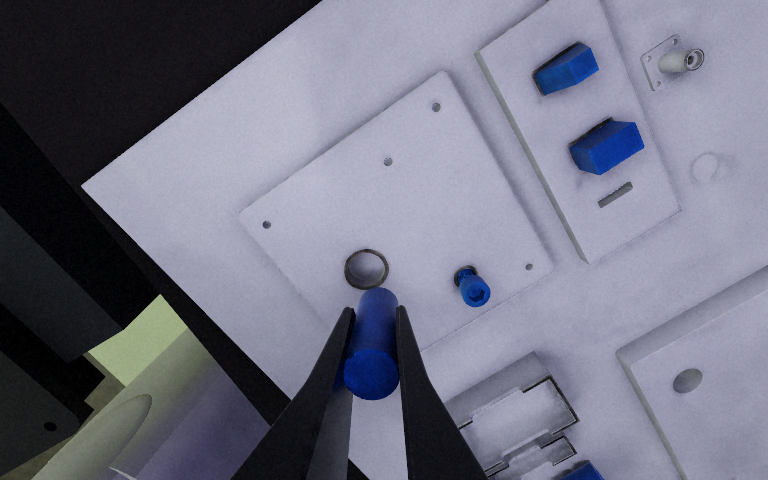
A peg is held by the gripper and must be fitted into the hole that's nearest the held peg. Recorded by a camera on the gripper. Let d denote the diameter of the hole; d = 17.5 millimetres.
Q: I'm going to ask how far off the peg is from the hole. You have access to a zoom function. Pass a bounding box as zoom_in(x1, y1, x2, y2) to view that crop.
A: zoom_in(240, 230, 490, 480)
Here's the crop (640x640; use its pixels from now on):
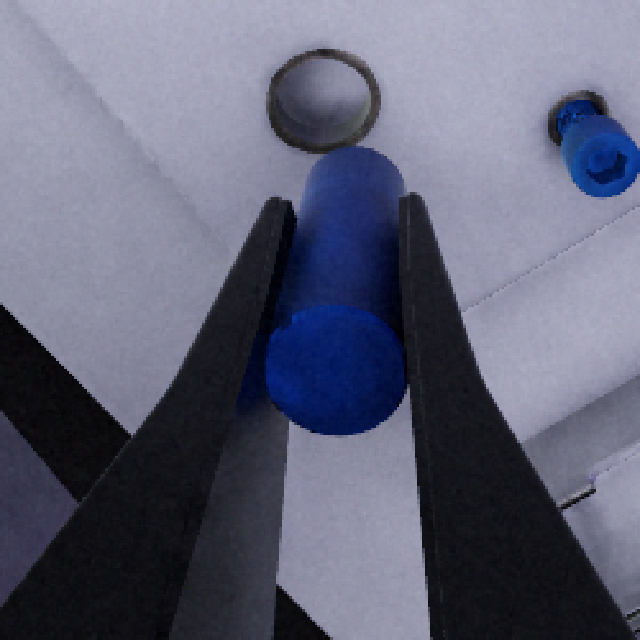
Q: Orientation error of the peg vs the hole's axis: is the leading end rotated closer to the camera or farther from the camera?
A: Farther
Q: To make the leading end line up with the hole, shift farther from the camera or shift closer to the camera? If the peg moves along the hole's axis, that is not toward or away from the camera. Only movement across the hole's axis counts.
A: Closer
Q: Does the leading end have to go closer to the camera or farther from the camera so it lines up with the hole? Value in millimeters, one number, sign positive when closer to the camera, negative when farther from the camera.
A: 1.3
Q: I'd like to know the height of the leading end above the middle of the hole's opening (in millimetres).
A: 33.2
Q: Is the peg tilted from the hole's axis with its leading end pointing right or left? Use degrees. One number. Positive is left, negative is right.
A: -6
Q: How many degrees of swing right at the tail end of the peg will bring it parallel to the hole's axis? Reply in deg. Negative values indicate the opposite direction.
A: 6
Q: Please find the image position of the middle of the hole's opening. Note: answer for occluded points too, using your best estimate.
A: [323, 102]
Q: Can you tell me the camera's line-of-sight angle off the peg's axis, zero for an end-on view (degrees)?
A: 23
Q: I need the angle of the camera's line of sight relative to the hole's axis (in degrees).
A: 24
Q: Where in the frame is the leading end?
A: [355, 193]
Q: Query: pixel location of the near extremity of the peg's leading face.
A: [350, 145]
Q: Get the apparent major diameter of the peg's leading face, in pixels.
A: 103
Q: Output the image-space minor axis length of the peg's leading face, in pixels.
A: 95
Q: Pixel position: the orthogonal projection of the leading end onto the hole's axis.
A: [330, 189]
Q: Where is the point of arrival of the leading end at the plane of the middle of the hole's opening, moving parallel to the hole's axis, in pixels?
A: [344, 106]
